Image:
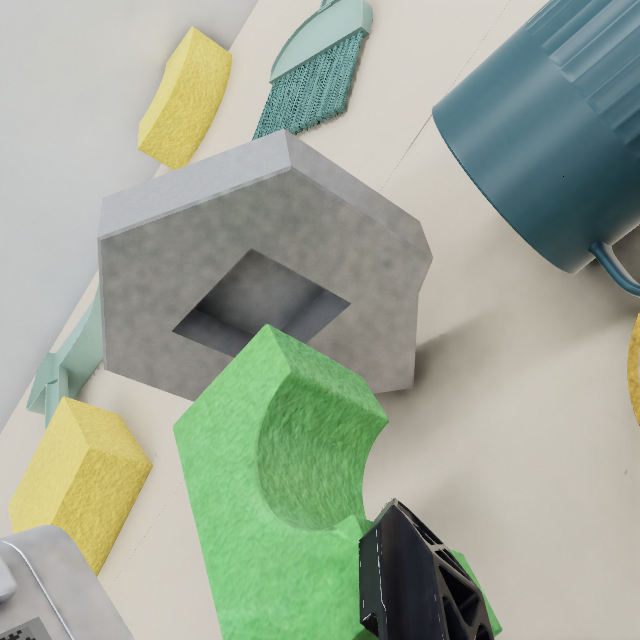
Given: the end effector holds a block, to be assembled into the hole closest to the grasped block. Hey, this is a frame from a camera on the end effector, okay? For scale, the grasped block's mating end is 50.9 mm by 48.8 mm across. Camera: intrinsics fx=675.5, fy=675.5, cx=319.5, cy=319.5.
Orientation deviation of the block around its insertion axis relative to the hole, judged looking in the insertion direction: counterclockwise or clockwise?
clockwise
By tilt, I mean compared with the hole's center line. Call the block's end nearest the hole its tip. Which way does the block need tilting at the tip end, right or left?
Right
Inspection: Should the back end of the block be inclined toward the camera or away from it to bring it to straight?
The back end should be inclined 7° away from the camera.
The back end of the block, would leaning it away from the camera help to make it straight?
Yes
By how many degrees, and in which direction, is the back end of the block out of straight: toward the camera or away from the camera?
7°, toward the camera
